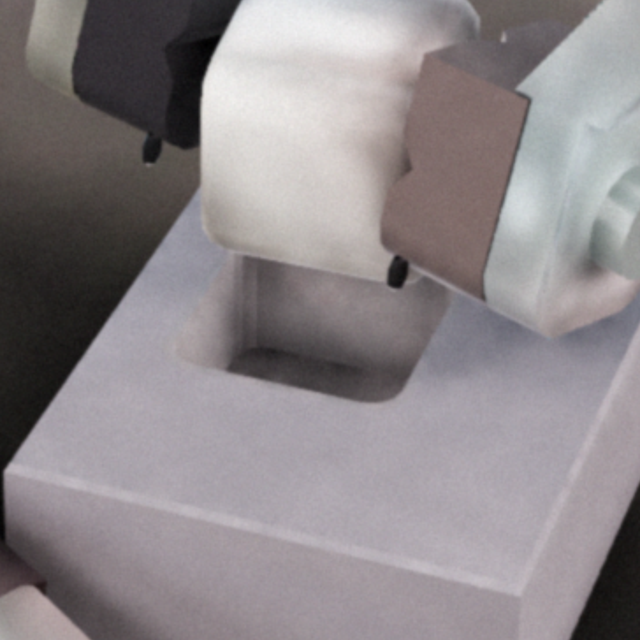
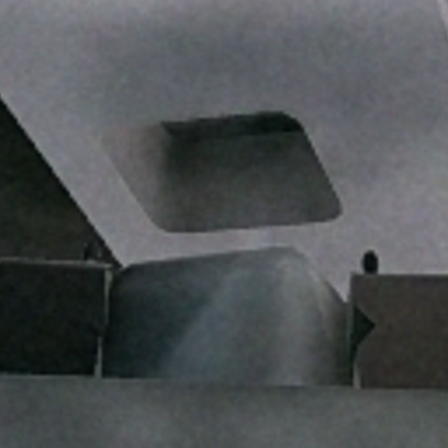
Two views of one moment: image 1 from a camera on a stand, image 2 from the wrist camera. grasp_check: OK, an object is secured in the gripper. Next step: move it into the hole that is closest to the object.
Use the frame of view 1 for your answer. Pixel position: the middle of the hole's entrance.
(315, 318)

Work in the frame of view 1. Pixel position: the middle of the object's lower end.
(337, 215)

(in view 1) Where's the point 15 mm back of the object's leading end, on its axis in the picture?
(342, 61)

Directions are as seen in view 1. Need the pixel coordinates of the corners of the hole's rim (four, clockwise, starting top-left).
(244, 233), (463, 280), (391, 409), (163, 357)

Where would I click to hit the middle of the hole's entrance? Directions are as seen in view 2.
(223, 176)

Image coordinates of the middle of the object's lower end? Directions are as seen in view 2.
(235, 282)

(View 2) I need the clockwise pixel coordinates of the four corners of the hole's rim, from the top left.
(90, 130), (294, 108), (349, 220), (160, 236)

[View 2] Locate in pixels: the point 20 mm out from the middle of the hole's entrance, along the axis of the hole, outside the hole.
(202, 372)

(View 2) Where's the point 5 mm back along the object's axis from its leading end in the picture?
(233, 334)

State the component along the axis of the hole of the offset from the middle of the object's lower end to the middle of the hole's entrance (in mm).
11 mm

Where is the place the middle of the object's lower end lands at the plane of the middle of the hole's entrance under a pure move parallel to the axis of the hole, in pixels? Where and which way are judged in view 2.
(245, 179)

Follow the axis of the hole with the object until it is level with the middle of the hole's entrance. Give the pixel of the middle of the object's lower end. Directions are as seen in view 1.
(334, 329)

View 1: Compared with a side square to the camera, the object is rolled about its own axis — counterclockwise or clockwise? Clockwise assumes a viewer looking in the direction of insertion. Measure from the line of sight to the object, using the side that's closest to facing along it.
clockwise

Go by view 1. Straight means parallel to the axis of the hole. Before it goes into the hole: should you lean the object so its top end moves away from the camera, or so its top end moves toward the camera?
away

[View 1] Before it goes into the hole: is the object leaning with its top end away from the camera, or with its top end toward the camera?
toward

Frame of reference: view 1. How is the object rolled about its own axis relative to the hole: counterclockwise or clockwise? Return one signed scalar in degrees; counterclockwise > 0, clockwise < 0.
4

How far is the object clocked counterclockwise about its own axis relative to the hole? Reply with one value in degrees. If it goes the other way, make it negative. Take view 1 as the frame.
4

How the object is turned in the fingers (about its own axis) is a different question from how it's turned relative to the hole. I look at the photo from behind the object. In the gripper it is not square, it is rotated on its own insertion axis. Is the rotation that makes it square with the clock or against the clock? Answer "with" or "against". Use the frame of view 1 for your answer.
with

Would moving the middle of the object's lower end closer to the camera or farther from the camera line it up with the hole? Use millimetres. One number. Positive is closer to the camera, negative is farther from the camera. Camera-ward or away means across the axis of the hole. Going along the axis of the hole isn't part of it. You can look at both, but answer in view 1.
-1

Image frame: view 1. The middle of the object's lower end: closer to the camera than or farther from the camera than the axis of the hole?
closer

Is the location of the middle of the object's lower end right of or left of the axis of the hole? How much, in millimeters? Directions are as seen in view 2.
right, 2 mm

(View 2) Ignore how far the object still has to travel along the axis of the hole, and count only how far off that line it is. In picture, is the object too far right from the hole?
Yes
